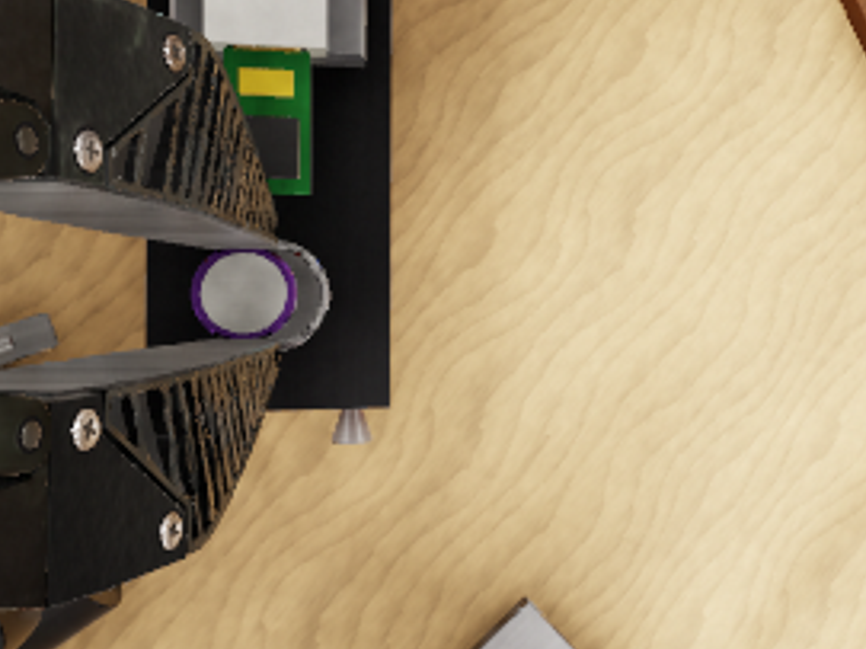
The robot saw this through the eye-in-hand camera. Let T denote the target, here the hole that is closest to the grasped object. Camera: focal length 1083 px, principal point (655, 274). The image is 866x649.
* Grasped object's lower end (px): (247, 293)
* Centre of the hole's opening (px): (269, 295)
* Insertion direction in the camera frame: [-0.27, 0.00, 0.96]
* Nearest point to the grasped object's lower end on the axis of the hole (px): (264, 296)
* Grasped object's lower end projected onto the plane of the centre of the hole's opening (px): (253, 292)
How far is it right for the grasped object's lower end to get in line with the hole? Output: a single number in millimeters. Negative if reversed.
3
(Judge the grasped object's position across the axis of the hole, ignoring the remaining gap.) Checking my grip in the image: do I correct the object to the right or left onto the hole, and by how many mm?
Right, 3 mm
